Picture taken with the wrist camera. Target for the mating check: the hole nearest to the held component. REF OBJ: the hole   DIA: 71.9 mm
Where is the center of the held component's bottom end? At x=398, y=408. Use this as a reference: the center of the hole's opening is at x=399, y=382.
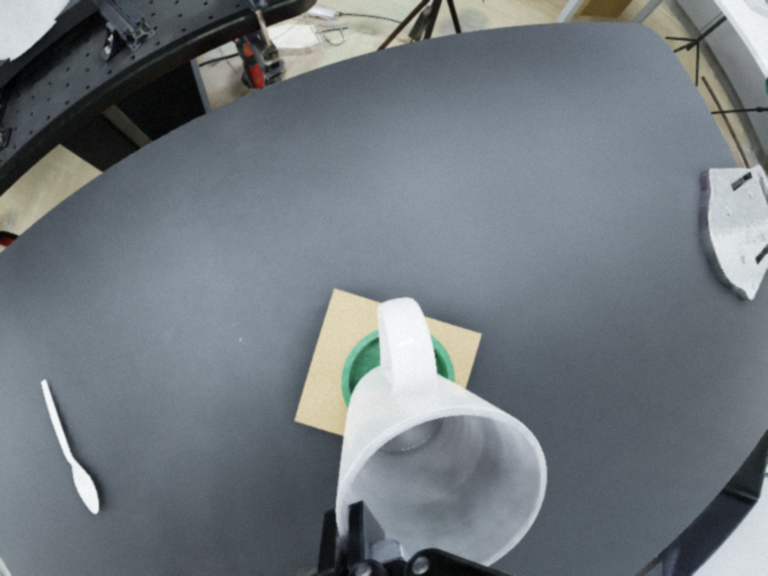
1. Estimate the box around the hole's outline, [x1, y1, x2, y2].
[348, 332, 448, 430]
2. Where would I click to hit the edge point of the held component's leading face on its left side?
x=348, y=409
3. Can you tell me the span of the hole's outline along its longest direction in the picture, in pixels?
101 px
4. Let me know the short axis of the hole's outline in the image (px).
97 px
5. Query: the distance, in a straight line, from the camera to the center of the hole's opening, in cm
26.0 cm
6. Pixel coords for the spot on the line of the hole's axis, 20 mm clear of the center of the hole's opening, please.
x=402, y=387
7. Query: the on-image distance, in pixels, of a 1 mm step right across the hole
1.4
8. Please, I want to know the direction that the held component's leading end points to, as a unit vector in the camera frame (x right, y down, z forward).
[-0.11, 0.01, 0.99]
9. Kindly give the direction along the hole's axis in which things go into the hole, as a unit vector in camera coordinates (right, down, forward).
[-0.08, 0.09, 0.99]
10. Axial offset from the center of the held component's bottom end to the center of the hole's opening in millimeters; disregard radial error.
Hard to tell from nearly end-on: about 0 to 9 mm. A look from the side would settle it.
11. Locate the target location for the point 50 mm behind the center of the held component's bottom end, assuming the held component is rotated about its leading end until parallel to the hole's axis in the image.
x=409, y=428
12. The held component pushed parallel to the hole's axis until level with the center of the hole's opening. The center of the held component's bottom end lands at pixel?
x=397, y=406
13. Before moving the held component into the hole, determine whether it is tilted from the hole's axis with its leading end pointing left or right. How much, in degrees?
Left, 2 degrees
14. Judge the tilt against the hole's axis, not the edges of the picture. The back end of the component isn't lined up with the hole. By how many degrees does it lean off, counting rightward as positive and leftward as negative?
+2°
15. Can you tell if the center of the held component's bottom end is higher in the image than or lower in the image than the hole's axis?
Lower
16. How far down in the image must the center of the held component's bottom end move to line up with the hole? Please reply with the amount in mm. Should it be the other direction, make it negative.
-17.9
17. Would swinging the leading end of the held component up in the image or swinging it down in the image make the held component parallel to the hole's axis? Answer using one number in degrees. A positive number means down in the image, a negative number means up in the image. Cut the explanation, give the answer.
+5
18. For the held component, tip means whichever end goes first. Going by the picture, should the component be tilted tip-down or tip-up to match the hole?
tip-down
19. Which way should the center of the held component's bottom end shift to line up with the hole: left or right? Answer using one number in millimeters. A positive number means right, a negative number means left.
+1.1
